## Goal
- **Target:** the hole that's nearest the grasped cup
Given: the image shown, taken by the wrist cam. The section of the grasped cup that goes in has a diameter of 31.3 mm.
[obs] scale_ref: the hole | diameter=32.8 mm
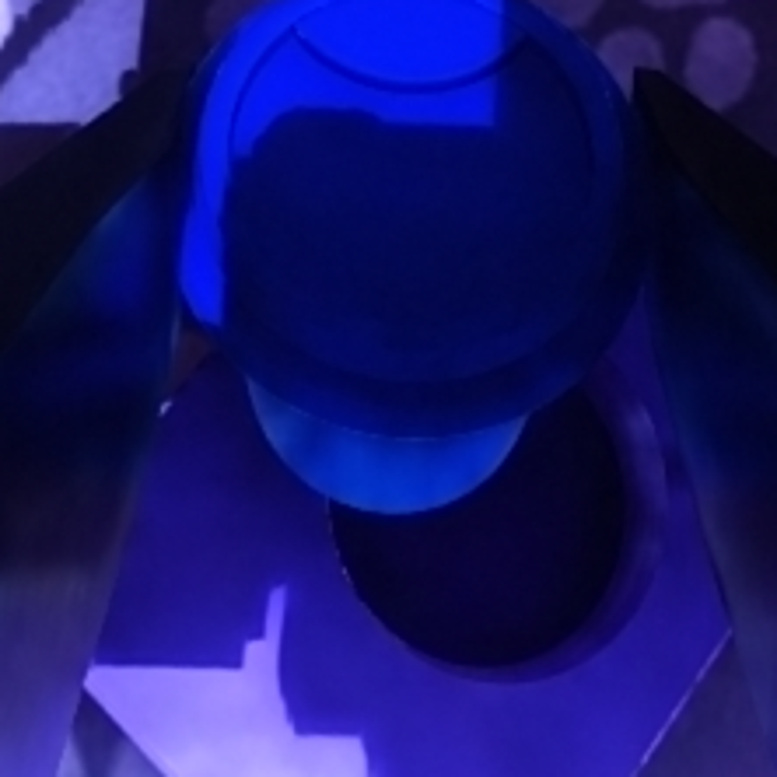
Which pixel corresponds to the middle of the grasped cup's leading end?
(389, 367)

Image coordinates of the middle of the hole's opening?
(495, 484)

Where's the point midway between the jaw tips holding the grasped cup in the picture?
(404, 120)

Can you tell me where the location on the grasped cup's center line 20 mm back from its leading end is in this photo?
(397, 279)

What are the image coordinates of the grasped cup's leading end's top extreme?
(384, 233)

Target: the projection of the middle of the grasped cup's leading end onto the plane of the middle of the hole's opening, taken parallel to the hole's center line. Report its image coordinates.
(388, 373)

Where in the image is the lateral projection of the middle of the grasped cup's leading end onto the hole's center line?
(499, 481)

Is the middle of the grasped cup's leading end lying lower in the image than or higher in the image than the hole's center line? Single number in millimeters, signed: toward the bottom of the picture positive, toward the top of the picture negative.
-10

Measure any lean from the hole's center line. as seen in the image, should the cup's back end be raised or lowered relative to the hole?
it should be lowered.

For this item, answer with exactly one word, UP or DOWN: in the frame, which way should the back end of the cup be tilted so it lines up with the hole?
DOWN

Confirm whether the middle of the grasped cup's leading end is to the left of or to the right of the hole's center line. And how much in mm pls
10 mm left

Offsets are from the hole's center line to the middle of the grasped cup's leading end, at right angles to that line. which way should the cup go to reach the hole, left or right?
right

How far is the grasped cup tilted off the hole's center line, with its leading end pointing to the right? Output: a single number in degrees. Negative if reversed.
-1

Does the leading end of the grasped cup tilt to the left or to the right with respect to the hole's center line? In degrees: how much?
1° left
